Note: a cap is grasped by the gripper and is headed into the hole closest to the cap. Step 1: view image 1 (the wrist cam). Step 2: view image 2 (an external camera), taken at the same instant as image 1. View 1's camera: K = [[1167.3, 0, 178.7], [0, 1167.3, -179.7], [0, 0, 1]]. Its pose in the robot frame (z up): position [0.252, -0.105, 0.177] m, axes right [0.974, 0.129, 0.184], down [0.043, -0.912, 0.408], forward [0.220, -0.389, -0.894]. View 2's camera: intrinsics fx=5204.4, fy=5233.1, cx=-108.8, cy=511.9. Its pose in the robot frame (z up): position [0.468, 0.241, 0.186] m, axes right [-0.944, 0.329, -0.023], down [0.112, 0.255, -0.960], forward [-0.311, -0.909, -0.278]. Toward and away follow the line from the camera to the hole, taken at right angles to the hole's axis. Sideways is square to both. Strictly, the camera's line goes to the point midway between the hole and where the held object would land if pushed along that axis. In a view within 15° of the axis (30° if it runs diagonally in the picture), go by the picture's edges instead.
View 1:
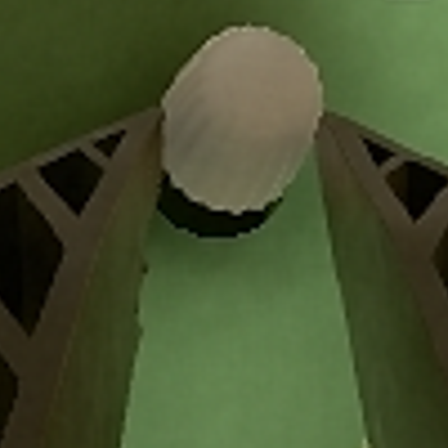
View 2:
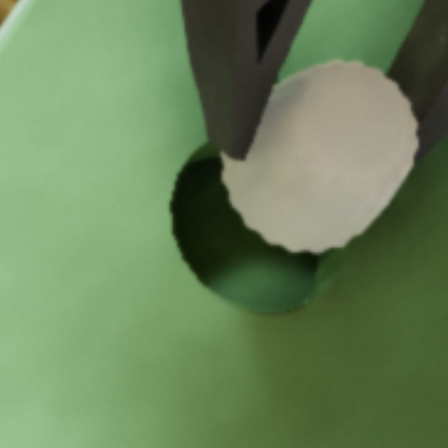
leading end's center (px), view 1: x=227, y=138
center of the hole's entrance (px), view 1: x=212, y=157
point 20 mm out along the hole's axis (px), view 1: x=259, y=80
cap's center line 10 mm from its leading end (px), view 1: x=252, y=96
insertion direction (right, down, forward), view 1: [-0.20, 0.60, 0.78]
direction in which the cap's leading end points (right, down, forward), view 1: [-0.20, 0.61, 0.77]
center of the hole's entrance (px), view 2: x=260, y=219
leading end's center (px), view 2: x=301, y=170
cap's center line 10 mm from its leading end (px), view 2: x=341, y=137
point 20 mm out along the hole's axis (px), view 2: x=338, y=151
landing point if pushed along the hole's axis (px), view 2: x=265, y=202
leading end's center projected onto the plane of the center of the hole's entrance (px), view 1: x=207, y=171
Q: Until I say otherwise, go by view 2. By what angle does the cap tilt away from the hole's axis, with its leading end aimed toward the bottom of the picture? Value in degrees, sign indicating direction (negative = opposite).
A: -1
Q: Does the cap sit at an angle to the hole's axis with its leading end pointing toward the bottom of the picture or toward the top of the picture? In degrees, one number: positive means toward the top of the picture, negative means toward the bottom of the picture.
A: 1
